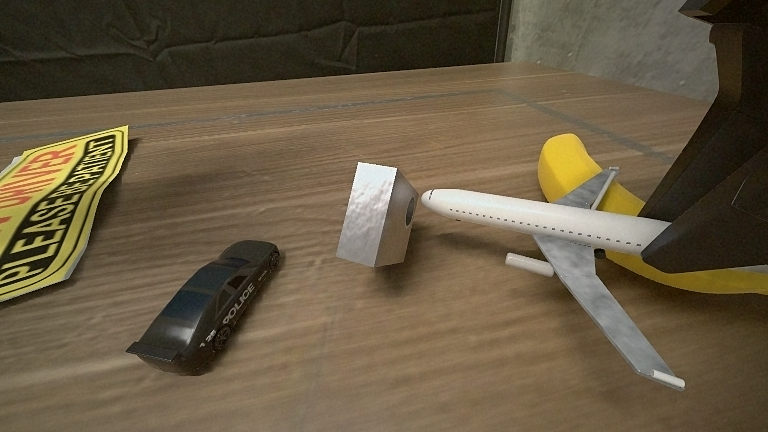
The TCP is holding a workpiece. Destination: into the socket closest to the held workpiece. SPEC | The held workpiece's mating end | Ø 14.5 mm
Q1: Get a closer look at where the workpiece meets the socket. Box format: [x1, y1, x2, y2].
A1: [370, 120, 530, 280]
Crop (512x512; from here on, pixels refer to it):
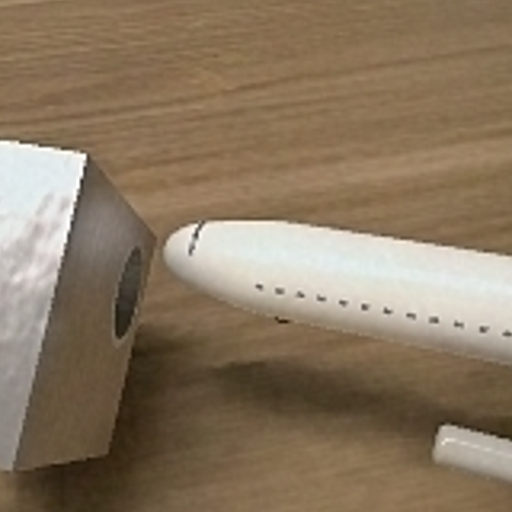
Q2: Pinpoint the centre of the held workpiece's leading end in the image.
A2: (163, 248)
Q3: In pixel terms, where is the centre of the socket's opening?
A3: (128, 293)
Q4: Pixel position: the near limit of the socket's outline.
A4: (117, 292)
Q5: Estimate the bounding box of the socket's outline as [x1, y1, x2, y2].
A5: [114, 246, 142, 339]
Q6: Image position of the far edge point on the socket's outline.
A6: (139, 293)
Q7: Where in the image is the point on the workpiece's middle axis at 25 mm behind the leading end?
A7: (311, 275)
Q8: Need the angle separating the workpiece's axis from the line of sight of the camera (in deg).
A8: 73
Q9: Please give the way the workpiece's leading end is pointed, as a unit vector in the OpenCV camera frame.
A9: [-0.89, -0.20, 0.40]
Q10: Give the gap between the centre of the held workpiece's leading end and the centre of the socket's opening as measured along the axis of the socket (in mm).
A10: 4
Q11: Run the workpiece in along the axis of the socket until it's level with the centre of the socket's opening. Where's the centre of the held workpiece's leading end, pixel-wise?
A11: (143, 245)
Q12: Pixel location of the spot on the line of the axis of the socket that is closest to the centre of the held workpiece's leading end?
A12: (149, 297)
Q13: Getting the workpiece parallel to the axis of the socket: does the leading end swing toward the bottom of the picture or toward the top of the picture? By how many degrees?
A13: 0°
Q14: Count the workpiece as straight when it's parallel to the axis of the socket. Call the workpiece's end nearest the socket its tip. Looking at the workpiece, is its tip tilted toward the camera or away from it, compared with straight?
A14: away
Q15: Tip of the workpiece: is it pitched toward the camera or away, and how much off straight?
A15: Away, 6°
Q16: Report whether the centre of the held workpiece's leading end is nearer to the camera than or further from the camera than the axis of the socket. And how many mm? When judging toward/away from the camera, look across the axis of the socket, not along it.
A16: Hard to tell from this view: probably between 1 mm further and 12 mm further. A closer look or another angle would help.
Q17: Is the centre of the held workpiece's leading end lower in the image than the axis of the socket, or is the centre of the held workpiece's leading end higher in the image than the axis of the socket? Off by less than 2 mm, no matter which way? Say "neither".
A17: higher
